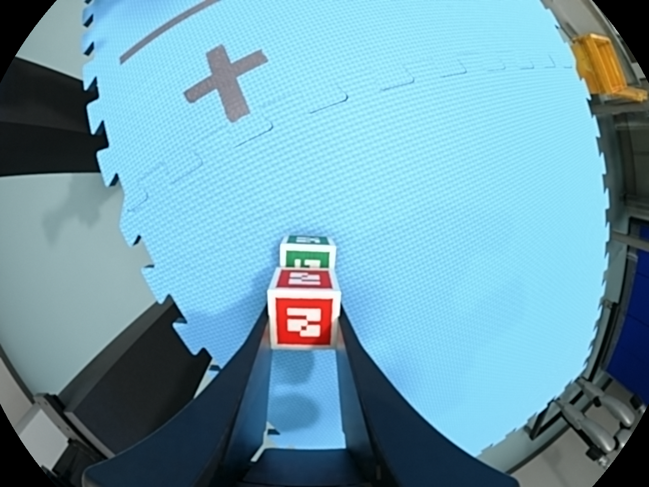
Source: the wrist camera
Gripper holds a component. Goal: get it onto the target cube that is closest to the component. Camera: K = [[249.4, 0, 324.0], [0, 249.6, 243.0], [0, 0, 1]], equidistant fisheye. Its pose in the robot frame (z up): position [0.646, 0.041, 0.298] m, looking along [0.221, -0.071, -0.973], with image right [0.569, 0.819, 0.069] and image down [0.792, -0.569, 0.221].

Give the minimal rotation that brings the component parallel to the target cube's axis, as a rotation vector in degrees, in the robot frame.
[-1, 0, 0]
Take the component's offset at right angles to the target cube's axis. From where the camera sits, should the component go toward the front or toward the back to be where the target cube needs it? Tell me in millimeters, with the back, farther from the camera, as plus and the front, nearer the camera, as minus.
-11 mm
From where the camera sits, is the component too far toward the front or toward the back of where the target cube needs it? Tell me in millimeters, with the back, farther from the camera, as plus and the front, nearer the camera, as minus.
+11 mm
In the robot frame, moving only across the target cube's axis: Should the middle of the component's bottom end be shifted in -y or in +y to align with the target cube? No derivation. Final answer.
+y
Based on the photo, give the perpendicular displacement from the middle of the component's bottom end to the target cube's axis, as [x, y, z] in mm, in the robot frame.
[-8.0, 7.7, 0.0]
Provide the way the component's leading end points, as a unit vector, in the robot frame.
[0.00, 0.01, -1.00]
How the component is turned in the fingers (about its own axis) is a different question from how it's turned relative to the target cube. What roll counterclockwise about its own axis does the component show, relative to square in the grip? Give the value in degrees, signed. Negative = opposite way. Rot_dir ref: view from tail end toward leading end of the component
0
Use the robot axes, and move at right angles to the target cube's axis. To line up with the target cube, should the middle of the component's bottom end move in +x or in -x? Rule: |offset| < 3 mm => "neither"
-x
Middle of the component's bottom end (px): (304, 294)
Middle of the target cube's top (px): (307, 271)
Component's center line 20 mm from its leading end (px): (304, 310)
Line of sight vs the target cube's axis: 19°
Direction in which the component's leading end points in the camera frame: [-0.06, -0.23, 0.97]
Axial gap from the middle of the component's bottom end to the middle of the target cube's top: 8 mm
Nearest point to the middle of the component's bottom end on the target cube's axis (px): (307, 276)
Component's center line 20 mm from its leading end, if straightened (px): (304, 309)
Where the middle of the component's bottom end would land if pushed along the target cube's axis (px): (304, 288)
